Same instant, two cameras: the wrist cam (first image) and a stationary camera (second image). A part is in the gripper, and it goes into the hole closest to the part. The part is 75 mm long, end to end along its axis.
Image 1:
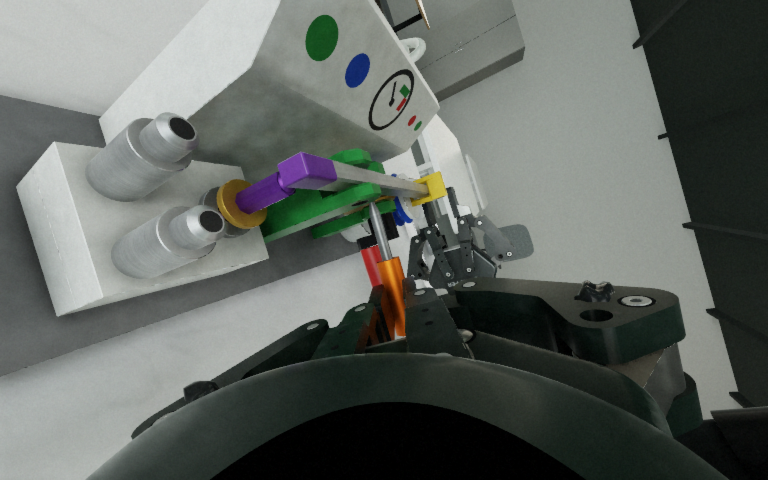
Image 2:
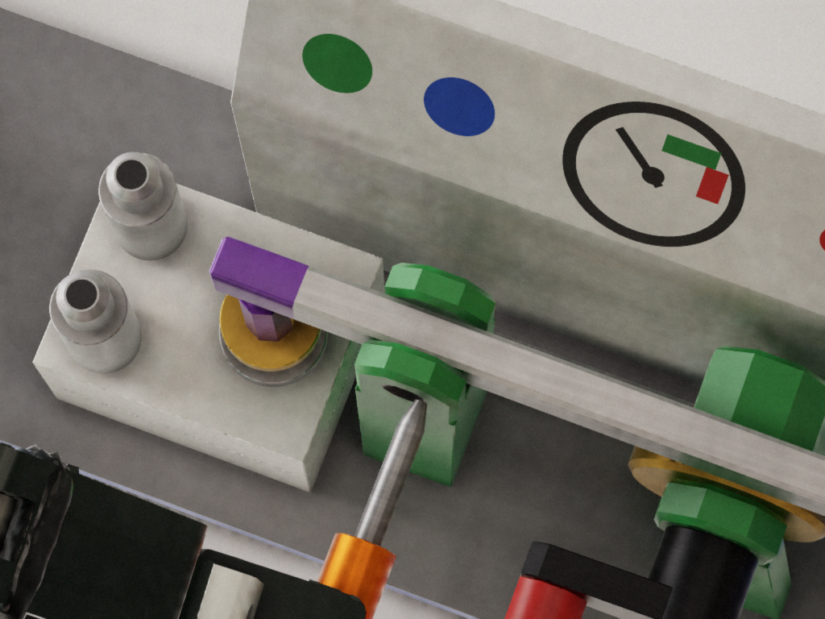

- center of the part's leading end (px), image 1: (371, 202)
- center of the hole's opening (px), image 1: (360, 203)
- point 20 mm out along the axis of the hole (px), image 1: (370, 237)
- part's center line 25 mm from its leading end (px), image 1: (383, 245)
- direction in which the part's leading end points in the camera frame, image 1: [-0.27, -0.96, -0.01]
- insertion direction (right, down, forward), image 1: [-0.29, -0.96, 0.00]
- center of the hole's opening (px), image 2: (404, 393)
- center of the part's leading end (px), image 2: (421, 401)
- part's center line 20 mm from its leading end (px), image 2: (388, 487)
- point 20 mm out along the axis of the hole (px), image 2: (371, 478)
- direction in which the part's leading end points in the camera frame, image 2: [0.36, -0.91, 0.20]
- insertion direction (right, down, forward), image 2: [0.36, -0.91, 0.22]
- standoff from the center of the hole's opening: 1.2 mm
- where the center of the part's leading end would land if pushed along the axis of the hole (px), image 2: (423, 396)
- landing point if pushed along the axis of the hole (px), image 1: (370, 200)

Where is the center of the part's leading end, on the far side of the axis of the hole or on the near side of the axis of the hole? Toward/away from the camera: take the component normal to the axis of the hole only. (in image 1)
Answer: far side

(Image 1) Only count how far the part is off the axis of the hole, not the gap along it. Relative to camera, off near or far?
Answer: Far

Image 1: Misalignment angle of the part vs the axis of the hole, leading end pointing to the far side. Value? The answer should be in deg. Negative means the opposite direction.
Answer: -1

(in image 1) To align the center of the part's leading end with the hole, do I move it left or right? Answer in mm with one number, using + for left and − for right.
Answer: 6.1

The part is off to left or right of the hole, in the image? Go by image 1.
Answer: Right
